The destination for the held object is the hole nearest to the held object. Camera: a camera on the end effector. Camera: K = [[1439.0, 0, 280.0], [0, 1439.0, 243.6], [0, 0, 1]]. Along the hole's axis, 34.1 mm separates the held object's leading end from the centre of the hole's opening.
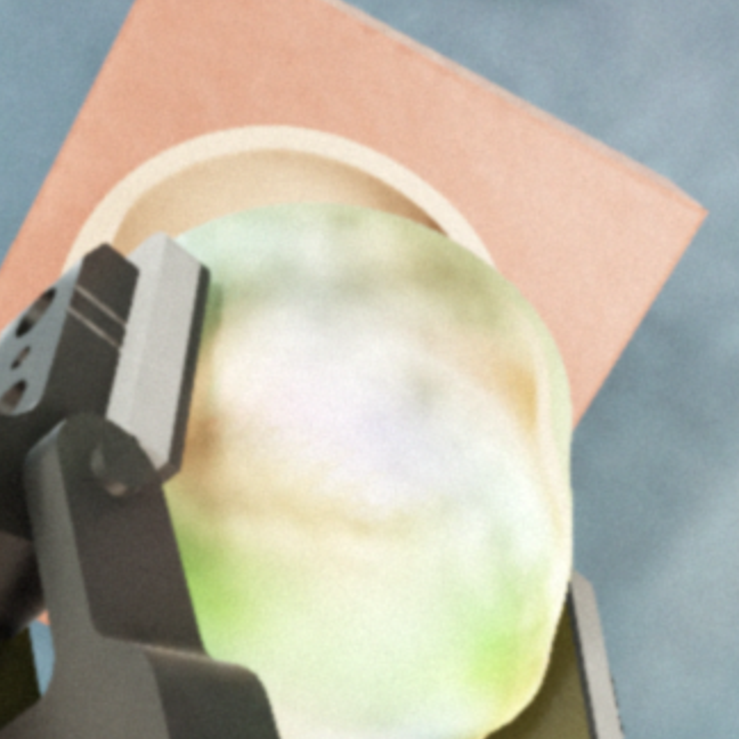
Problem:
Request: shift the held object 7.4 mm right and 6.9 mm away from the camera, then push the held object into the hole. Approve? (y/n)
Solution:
No. That move goes the wrong way. Swing the held object's rear end 23 degrees toward the camera, pivoting on its leading end. Move the held object 7.4 mm left and 6.9 mm away from the camera. Then slide it straight in.

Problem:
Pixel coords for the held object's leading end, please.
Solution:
[326, 385]

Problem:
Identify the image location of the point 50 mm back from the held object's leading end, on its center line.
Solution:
[293, 700]

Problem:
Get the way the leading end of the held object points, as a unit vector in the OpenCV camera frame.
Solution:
[0.09, -0.57, 0.82]

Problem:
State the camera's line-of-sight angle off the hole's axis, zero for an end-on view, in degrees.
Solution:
17 degrees

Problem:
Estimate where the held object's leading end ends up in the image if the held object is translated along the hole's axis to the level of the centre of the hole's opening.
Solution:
[332, 318]

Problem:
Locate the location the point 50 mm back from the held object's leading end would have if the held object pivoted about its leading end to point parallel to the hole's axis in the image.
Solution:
[311, 540]

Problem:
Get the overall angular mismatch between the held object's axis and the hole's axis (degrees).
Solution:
23 degrees
